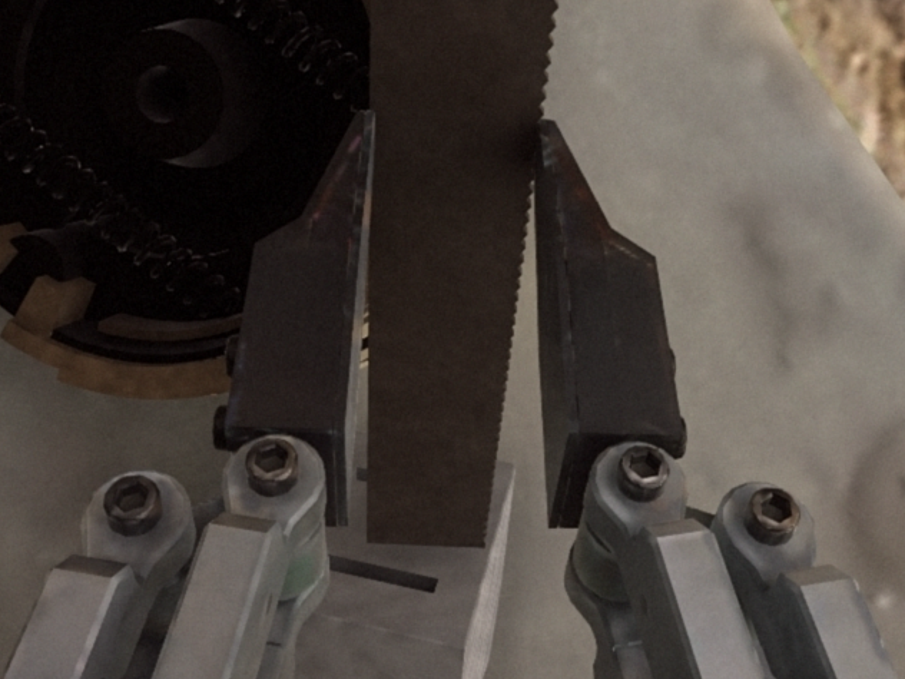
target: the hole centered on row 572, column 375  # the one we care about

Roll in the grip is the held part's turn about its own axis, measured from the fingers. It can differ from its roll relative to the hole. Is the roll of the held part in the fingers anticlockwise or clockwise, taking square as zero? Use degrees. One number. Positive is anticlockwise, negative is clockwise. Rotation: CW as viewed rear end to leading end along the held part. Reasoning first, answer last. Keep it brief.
Across its leading end, its midline runs from (366, 539) to (484, 544)
Square in the fingers, that would run from (366, 541) to (484, 543)
So it's rolled about 1° clockwise
Final answer: -1
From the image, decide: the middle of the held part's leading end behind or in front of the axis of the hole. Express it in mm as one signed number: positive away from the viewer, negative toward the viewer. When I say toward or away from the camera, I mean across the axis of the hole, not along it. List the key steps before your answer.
Leading end at (426, 542), hole at (375, 572)
Gap along the axis ≈ 13.3 mm
Pushed straight in, it lands at (423, 584)
Its miss has a component of 10.5 px toward the viewer
Scale that way ≈ 3.66 px/mm
Offset = 10.5 / 3.66 = 2.9 mm
Final answer: -2.9
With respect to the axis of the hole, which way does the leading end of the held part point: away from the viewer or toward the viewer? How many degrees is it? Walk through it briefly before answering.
Leading end at (426, 542)
50 mm back along its center line: (436, 394)
If it were straight, that would be at (439, 358)
The difference has a component of 31.9 px toward the viewer
At about 3.51 px/mm, that's 31.9 / 3.51 = 9.1 mm
Its rear end leans asin(9.1 / 50) = 10° that way, so its leading end points away from the viewer
Final answer: away, 10°
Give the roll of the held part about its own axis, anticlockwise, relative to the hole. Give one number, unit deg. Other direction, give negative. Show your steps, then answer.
Across its leading end, its midline runs from (366, 539) to (484, 544)
Matched to the hole, that would run from (369, 528) to (483, 556)
So it's rolled about 13° anticlockwise
Final answer: +13
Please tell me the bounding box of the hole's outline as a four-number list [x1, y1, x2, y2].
[312, 552, 438, 593]
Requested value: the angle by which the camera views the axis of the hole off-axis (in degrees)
40°
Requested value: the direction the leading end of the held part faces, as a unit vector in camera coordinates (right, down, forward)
[-0.09, 0.73, 0.68]
